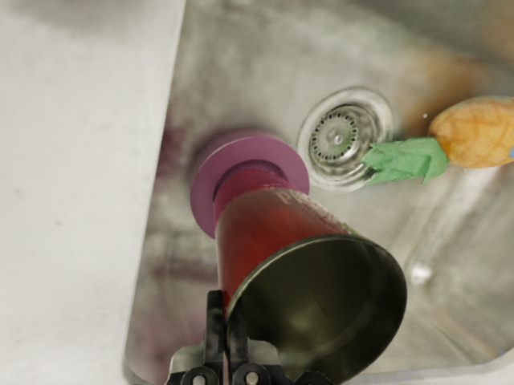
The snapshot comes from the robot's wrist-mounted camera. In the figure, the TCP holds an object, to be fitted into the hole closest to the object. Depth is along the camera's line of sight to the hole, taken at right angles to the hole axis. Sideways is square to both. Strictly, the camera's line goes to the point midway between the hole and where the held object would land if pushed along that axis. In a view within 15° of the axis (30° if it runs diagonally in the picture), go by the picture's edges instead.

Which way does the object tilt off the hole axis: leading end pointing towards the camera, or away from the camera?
away

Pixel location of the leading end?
[252, 205]

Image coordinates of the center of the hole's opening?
[252, 196]

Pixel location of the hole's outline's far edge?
[267, 224]

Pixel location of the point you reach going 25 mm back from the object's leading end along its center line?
[259, 217]

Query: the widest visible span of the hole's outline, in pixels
79

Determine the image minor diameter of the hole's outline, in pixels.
68

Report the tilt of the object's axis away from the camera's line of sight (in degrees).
25.6

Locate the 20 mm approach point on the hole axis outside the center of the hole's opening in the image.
[258, 206]

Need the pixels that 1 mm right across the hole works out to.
1.1

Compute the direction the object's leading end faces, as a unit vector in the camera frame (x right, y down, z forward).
[-0.23, -0.33, 0.91]

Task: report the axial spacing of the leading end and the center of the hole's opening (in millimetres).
17

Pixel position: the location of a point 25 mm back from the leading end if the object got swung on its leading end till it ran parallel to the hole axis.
[260, 220]

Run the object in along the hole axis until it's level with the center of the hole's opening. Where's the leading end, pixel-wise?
[248, 197]
